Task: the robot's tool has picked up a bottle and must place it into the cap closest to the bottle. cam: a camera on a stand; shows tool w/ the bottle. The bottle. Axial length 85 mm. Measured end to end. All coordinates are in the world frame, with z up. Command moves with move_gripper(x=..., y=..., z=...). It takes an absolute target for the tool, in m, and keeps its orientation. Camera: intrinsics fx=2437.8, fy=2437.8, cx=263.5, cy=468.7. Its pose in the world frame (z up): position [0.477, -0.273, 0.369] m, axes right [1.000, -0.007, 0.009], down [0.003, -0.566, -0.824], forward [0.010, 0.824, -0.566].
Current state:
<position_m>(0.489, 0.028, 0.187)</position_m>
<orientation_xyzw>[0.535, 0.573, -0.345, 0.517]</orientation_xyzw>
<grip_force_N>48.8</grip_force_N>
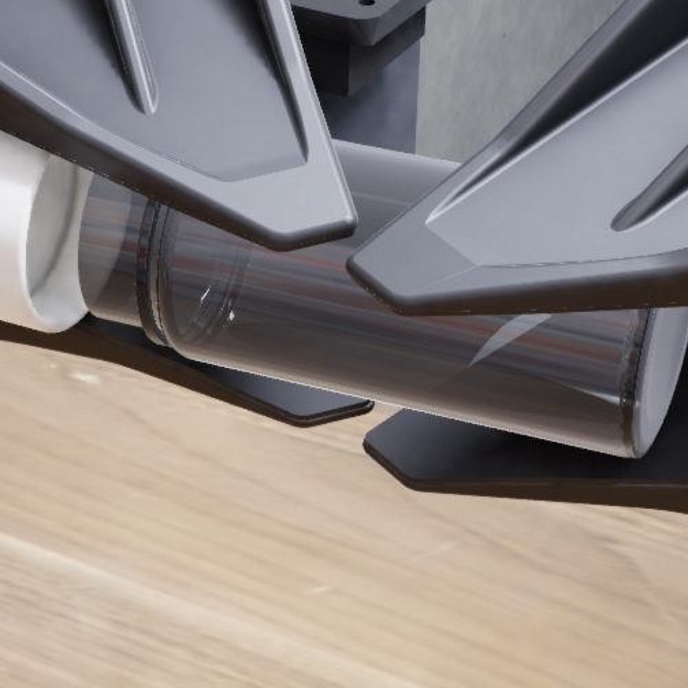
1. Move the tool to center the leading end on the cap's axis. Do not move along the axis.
move_gripper(x=0.488, y=0.026, z=0.186)
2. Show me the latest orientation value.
[0.535, 0.573, -0.345, 0.517]
